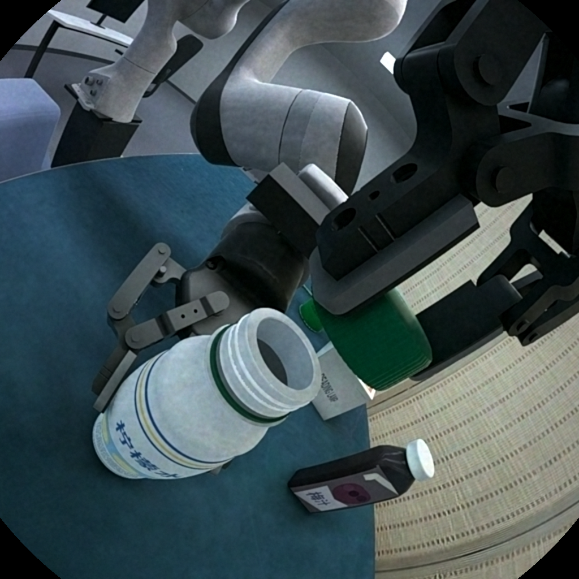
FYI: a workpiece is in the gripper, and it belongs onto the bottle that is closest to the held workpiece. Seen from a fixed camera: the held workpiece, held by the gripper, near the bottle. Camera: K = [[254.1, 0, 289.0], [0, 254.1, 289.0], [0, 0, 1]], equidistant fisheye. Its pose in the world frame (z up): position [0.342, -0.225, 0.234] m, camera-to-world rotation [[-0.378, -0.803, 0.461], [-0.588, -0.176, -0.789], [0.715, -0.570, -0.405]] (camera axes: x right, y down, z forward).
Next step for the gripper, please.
Move the workpiece 5.5 mm toward the top of the picture and 8.2 mm to the near side. Then guide it straight on.
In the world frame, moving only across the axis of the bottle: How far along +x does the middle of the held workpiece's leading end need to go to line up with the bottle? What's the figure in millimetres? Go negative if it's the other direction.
3.2
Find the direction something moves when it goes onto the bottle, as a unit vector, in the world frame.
[0.00, 0.00, -1.00]
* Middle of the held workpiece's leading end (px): [354, 330]
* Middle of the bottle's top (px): [288, 352]
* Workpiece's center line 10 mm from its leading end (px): [380, 313]
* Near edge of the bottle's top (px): [256, 368]
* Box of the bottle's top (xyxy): [245, 307, 322, 401]
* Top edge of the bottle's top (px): [260, 306]
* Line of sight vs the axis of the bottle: 58°
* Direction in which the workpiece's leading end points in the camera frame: [-0.72, 0.56, 0.40]
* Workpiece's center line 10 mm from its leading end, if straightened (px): [380, 313]
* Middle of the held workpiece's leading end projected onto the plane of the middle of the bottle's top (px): [307, 359]
